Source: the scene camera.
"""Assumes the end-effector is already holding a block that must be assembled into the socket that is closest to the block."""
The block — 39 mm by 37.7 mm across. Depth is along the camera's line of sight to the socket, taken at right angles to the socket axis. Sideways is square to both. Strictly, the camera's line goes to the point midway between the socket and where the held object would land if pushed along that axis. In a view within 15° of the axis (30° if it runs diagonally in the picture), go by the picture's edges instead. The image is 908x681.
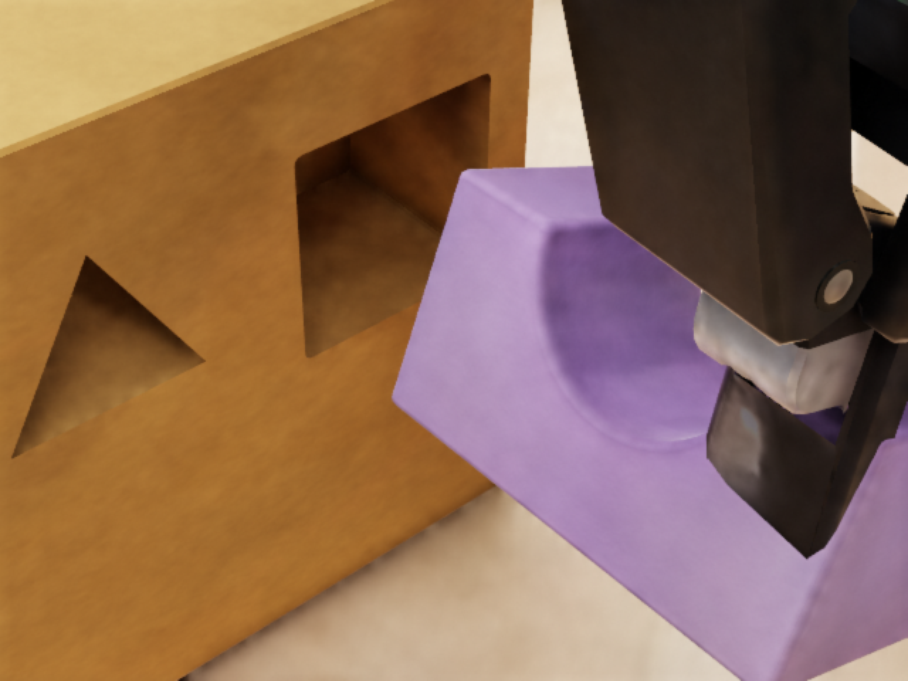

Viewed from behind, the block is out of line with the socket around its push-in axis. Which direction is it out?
Clockwise
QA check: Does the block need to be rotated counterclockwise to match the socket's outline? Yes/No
Yes
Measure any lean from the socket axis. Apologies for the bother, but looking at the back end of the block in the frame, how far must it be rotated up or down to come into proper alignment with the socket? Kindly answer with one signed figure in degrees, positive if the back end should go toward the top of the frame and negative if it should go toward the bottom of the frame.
-2°
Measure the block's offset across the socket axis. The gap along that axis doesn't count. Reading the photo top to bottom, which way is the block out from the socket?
Toward the top
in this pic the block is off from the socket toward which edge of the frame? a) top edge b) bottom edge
a
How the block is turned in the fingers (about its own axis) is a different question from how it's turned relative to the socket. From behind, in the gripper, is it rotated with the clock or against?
with
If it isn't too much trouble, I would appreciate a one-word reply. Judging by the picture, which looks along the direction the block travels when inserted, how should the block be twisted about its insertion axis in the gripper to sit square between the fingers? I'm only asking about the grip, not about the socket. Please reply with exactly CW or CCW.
CCW
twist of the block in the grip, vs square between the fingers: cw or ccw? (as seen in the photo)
cw
